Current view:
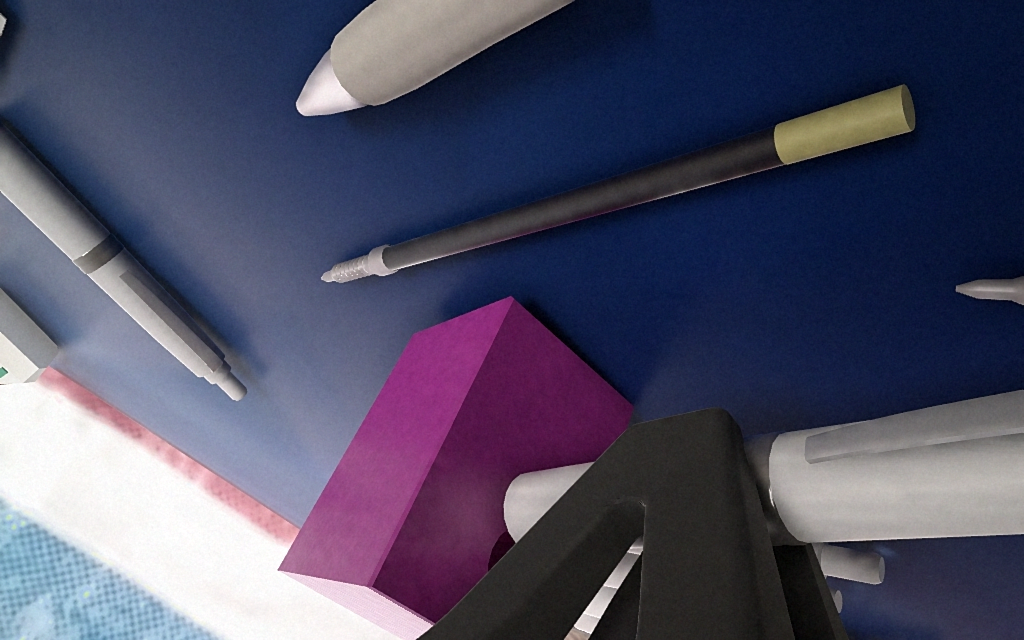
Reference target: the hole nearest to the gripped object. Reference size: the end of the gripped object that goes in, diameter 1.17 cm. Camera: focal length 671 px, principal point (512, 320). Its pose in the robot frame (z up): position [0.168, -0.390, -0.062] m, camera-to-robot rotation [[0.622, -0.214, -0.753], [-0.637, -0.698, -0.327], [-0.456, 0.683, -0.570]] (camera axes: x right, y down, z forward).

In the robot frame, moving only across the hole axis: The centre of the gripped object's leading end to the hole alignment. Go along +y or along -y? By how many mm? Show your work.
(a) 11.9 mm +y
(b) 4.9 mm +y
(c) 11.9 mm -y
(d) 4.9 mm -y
Move down in the image ≈ 8.5 mm, along [0.00, -0.53, 0.85]
Move farther from the camera ≈ 0.5 mm, along [0.00, -0.85, -0.53]
y: 8.5 × -0.53 + 0.5 × -0.85 = -4.9 mm
Answer: d
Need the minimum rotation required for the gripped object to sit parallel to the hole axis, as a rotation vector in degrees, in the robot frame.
[0, -5, 0]
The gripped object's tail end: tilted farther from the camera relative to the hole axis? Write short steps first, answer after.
If it were straight, the gripped object would be seen about 40° from end-on
It's seen about 43° from end-on
Its tail end leans 43 - 40 = 3° farther from the camera, so its leading end points closer to the camera
Answer: yes
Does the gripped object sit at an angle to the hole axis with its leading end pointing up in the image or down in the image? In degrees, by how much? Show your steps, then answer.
Leading end at (531, 510)
50 mm back along its center line: (876, 477)
If it were straight, that would be at (870, 510)
The difference has a component of 36.2 px up in the image
At about 10.68 px/mm, that's 36.2 / 10.68 = 3.4 mm
Its tail end leans asin(3.4 / 50) = 4° that way, so its leading end points down in the image
Answer: down, 4 degrees
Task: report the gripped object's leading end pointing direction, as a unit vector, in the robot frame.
[-1.00, 0.01, 0.08]
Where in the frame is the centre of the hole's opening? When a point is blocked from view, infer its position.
(522, 569)
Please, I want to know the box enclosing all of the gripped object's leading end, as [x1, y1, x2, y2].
[503, 472, 558, 550]
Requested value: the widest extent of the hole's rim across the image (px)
93 px
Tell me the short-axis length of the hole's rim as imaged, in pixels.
67 px
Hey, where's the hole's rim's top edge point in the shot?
(524, 523)
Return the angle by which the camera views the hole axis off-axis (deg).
40 degrees
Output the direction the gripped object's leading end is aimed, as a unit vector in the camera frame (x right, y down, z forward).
[-0.66, 0.27, 0.70]
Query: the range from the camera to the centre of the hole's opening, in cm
10.8 cm
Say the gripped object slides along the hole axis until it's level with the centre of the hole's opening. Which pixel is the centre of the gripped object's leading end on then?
(522, 510)
